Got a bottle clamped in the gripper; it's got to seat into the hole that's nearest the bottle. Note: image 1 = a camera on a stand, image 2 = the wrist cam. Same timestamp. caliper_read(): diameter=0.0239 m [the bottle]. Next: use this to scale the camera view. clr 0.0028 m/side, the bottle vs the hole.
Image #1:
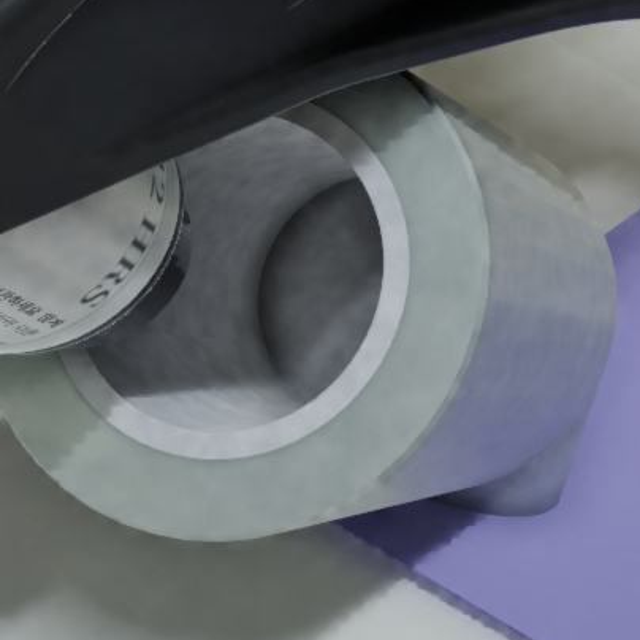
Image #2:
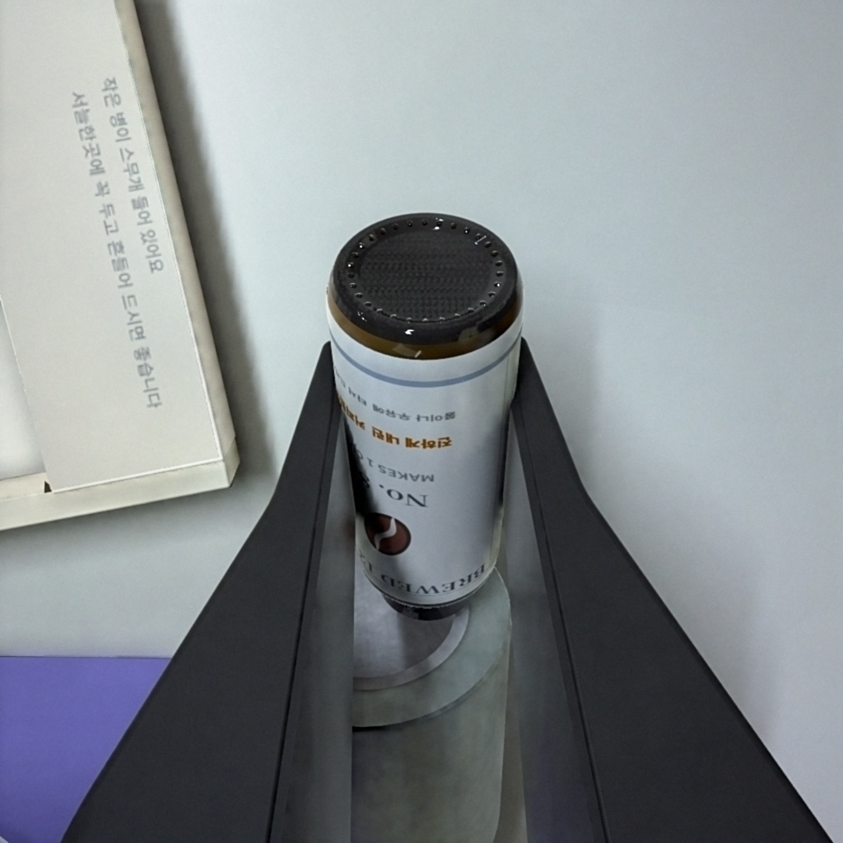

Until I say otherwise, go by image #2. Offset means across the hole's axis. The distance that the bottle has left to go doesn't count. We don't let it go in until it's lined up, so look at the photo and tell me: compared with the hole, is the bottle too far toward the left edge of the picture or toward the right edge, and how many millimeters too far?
Toward the right edge, 10 mm
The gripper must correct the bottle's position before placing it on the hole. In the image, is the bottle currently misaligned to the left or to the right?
To the right
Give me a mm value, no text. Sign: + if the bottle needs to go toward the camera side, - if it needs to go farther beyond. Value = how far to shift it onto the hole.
3
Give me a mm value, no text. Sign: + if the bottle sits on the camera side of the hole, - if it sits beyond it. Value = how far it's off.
-3
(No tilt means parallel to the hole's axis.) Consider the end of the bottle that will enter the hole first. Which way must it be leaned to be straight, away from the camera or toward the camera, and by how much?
Toward the camera, 13°
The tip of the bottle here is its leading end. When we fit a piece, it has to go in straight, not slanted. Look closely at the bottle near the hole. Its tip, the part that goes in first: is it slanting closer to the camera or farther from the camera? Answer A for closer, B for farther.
B
